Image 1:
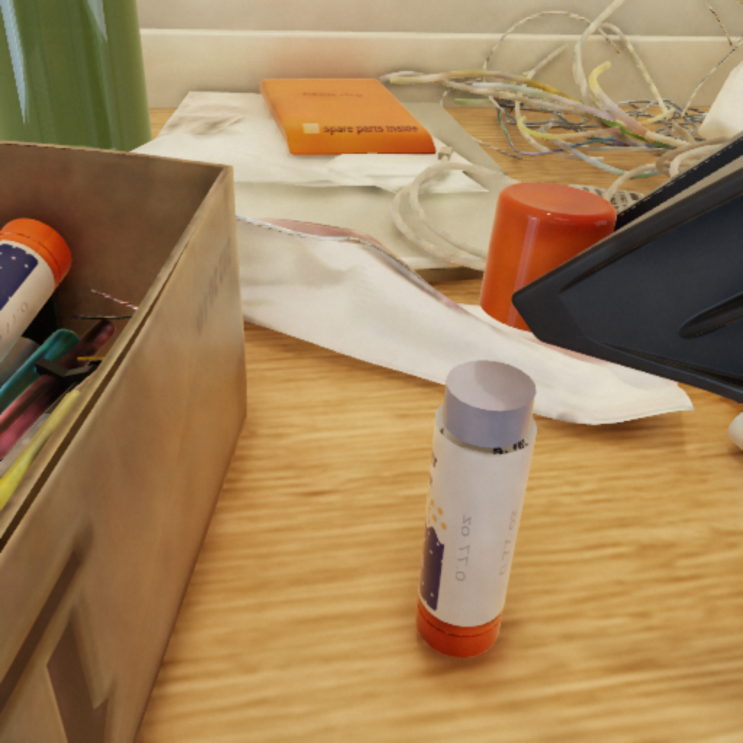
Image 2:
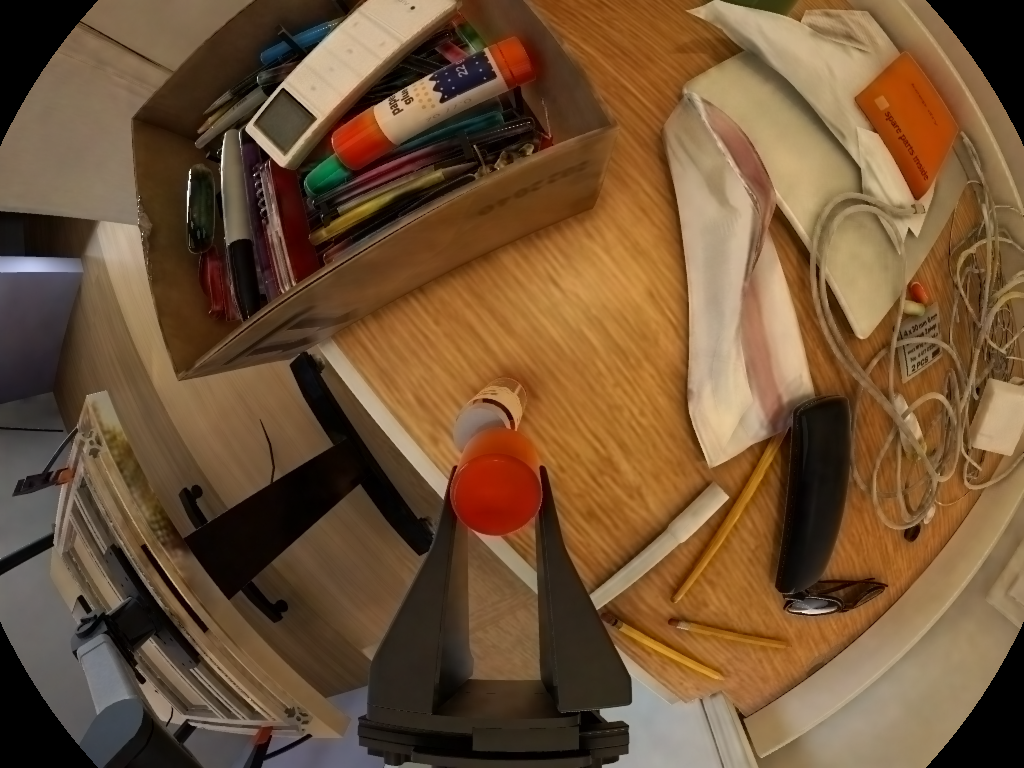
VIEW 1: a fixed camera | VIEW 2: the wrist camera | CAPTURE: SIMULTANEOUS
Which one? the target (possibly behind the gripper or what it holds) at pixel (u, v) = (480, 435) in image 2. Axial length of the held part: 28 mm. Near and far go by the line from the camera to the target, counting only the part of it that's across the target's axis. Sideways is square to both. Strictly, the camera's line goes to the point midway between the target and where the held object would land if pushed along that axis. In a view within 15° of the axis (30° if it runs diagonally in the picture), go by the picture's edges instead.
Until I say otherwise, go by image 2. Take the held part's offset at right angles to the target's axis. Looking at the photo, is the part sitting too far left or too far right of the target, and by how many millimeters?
Too far right, 10.9 mm
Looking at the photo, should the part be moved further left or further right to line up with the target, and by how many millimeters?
Further left, 10.9 mm
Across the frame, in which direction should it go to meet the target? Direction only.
left
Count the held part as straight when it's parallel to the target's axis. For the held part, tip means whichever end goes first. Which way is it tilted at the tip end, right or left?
left
